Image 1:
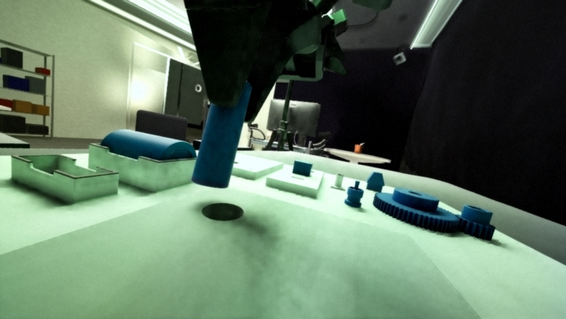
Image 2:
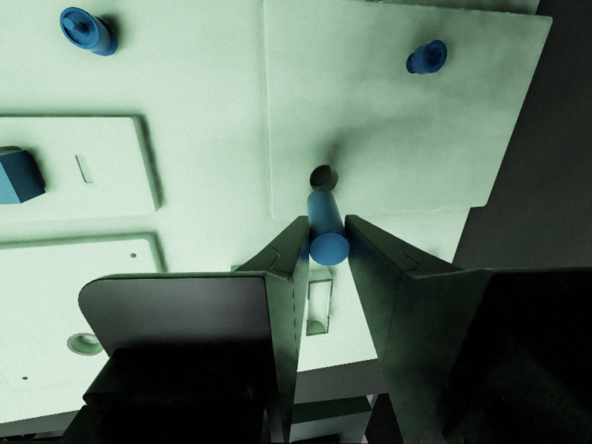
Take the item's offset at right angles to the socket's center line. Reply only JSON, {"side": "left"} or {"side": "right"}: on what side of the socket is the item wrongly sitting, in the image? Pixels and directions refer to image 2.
{"side": "left"}

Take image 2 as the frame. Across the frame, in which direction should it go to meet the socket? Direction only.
right

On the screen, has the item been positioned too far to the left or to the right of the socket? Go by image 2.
It has been positioned too far to the left.

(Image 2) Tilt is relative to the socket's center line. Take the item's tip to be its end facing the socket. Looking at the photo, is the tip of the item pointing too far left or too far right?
It's pointing too far right.

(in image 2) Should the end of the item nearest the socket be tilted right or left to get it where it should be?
left

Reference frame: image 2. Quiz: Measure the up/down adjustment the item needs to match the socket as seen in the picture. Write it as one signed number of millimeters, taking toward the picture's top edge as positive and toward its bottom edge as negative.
+10.9 mm
